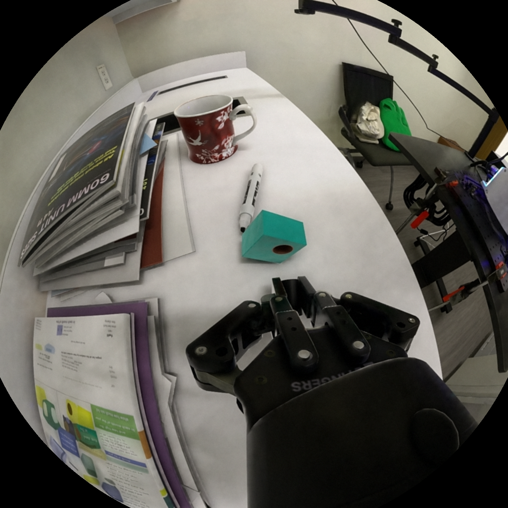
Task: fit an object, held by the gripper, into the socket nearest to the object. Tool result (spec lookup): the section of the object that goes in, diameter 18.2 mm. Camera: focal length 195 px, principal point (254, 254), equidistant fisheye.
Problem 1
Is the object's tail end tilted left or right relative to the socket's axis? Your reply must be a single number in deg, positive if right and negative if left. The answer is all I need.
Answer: 0
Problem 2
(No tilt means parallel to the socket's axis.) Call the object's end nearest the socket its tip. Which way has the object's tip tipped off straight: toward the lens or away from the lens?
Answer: Toward the lens, by 11°.
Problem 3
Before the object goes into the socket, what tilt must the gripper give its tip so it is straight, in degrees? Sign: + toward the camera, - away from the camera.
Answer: -11°
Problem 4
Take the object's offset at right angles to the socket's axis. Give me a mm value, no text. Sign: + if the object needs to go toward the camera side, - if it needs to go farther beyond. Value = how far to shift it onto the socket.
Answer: 4.5
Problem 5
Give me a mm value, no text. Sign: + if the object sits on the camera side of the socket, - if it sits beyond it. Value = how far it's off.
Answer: -4.5
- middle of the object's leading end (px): (289, 280)
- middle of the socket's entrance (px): (282, 249)
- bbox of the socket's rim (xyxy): [272, 245, 292, 254]
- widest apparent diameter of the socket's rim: 20 px
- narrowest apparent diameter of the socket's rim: 9 px
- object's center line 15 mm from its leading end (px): (290, 297)
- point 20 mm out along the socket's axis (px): (284, 269)
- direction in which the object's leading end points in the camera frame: [-0.06, -0.96, 0.26]
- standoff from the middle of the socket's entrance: 28.7 mm
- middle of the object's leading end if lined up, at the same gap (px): (285, 279)
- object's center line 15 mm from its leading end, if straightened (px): (290, 296)
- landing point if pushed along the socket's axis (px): (286, 251)
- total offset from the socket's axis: 5.7 mm
